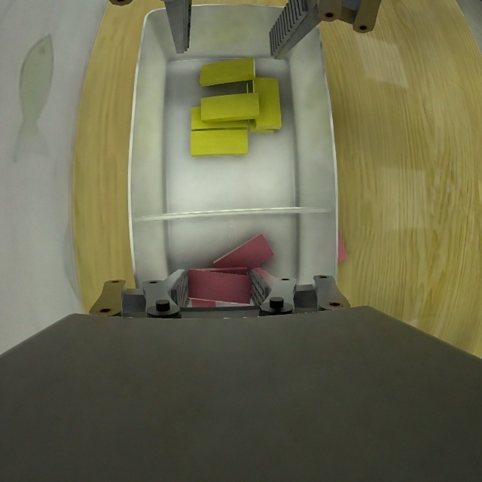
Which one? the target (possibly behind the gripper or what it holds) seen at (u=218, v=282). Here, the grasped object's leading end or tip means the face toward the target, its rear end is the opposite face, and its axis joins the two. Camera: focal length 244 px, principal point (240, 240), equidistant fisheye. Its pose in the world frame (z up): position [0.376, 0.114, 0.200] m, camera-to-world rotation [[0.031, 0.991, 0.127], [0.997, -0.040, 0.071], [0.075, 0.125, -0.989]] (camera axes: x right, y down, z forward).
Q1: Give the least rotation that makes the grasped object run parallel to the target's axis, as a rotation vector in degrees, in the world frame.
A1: [1, 25, 0]
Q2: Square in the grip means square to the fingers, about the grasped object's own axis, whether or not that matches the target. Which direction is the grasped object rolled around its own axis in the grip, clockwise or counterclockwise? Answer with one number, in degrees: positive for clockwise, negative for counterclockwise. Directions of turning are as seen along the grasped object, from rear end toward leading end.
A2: 8
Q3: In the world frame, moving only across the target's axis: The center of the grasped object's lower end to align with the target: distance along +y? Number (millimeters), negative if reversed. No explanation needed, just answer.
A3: -0.4
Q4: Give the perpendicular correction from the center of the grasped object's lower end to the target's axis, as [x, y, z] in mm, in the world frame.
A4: [0.0, -0.4, 0.0]
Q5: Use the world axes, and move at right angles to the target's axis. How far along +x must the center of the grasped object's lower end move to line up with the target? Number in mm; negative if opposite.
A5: 0.0
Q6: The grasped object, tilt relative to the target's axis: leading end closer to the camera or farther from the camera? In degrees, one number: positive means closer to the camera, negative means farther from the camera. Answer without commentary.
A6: -25
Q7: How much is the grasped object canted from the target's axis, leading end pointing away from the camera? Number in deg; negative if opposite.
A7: 25
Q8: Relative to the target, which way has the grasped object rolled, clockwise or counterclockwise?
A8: Clockwise
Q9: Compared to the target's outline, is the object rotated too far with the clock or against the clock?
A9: with
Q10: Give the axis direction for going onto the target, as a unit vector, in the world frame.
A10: [0.00, 0.00, -1.00]
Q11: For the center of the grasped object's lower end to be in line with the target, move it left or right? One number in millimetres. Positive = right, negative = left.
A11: -0.4
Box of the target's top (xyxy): [188, 268, 248, 296]
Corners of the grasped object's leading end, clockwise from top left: (189, 271), (251, 277), (249, 304), (186, 298)
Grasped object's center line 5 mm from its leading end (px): (218, 287)
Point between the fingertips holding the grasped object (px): (219, 284)
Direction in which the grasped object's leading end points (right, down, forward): [-0.08, 0.31, 0.95]
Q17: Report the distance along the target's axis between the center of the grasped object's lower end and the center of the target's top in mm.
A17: Can't tell exactly at this size: about 2 to 22 mm. A closer look would help.
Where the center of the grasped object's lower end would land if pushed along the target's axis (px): (219, 282)
